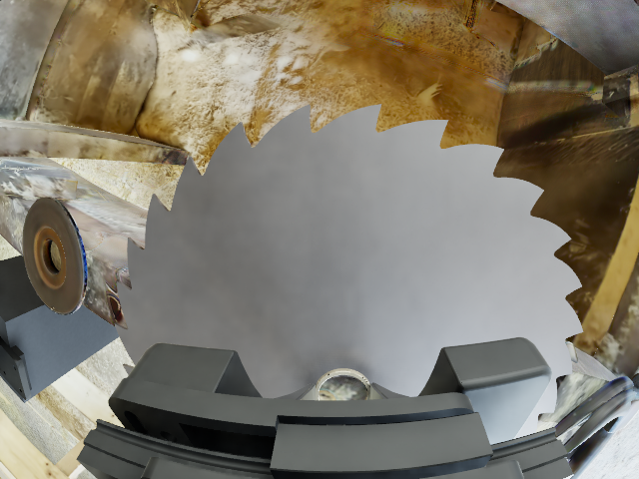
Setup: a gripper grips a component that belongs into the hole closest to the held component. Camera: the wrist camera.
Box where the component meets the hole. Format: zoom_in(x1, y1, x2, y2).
zoom_in(280, 310, 400, 430)
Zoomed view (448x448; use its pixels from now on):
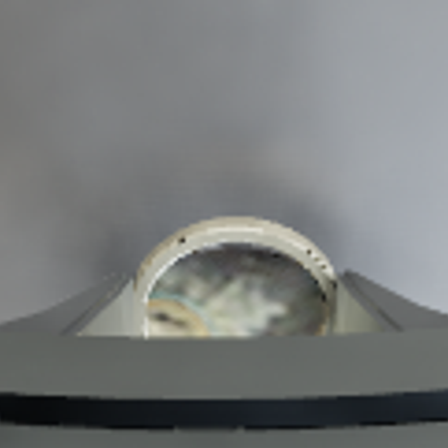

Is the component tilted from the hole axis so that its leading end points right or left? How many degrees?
1.7° left

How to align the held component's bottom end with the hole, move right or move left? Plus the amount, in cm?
0.05 cm right

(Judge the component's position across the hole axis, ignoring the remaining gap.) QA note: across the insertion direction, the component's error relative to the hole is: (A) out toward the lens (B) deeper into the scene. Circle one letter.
A

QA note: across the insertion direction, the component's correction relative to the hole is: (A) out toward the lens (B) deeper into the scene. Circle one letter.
B

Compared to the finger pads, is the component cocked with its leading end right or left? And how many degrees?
Hard to tell from this view: probably between 5.0° left and 32.0° right. I'd look again from closer, or from another side.
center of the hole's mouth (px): (237, 327)
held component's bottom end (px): (235, 306)
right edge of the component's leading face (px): (340, 308)
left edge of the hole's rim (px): (135, 320)
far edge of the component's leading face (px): (229, 387)
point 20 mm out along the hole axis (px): (231, 415)
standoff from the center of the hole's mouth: 0.49 cm
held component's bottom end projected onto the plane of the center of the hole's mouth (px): (236, 286)
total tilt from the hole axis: 5.7°
